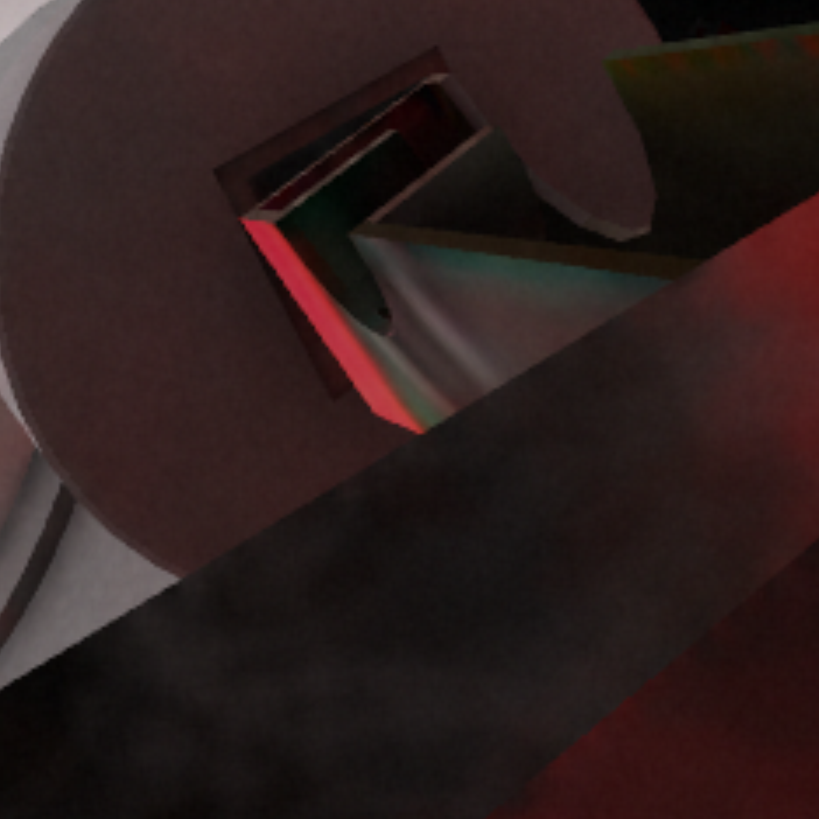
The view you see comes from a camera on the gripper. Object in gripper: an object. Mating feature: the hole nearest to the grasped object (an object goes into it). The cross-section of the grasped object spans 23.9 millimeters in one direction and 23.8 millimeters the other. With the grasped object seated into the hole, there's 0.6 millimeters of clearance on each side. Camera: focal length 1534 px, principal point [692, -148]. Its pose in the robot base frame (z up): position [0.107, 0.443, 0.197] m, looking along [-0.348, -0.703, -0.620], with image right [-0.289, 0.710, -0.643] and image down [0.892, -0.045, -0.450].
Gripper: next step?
Twist the object 7.0° clockwise, as seen from its rear end. Shift the object 2.2 mm up in the image and 7.0 mm away from the camera. Then push it straight in.
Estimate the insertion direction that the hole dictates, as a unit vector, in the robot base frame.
[0.00, -0.95, -0.31]
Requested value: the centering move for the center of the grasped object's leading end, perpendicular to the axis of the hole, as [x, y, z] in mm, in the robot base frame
[-3.8, 2.0, -6.0]
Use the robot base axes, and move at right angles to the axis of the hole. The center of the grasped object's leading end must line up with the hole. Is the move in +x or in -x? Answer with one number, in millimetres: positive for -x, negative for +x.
3.8
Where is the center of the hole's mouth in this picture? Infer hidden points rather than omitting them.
[386, 217]
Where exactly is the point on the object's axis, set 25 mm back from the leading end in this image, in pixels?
[496, 252]
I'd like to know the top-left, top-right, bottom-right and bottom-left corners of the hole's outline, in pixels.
[245, 178], [428, 75], [518, 252], [343, 367]
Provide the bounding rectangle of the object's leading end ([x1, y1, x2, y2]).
[239, 75, 553, 413]
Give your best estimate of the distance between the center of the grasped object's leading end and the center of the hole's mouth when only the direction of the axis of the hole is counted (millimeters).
29.3 mm
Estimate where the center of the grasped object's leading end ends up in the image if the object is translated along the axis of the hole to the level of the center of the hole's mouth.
[327, 231]
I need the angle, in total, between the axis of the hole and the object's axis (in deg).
1.0°
